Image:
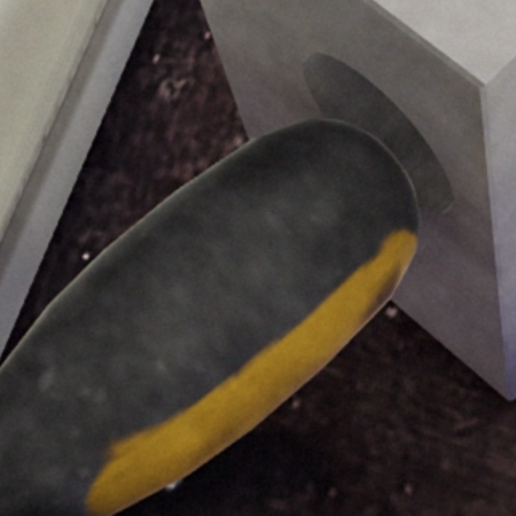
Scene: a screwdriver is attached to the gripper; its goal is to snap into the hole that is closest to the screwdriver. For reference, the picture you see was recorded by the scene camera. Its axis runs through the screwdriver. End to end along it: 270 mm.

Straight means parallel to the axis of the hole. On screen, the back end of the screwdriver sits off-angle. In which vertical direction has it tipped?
Up
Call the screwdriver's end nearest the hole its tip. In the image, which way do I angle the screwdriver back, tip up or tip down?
Tip up
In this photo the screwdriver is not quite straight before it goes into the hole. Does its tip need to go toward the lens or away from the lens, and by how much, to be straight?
Toward the lens, 4°
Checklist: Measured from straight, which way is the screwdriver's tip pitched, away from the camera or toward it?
The tip is pitched 4° away from the camera.
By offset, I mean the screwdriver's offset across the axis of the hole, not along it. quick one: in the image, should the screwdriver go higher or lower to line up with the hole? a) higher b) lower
a
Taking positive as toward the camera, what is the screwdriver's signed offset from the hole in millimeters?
-4 mm
